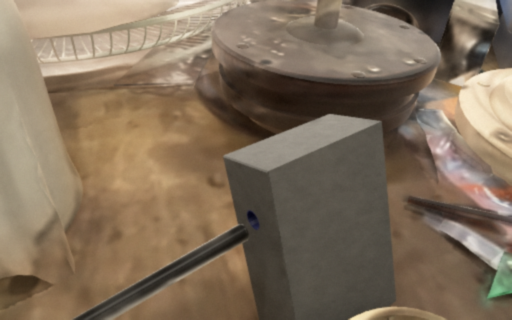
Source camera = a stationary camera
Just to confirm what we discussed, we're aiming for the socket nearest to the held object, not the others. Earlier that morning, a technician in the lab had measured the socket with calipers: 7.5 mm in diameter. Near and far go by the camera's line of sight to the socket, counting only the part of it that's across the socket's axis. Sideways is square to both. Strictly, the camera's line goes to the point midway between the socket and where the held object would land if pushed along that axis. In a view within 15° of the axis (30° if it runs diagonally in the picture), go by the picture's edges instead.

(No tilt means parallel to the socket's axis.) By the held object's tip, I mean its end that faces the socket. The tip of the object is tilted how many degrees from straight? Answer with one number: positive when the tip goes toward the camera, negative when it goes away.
+11°
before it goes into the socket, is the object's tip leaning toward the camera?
yes
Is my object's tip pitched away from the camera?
No.
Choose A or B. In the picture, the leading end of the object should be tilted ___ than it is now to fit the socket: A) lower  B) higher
A
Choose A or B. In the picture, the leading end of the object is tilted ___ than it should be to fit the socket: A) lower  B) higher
B
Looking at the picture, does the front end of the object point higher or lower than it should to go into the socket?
higher
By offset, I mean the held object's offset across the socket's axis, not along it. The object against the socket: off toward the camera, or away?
toward the camera
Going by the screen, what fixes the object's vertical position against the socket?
Bring it higher
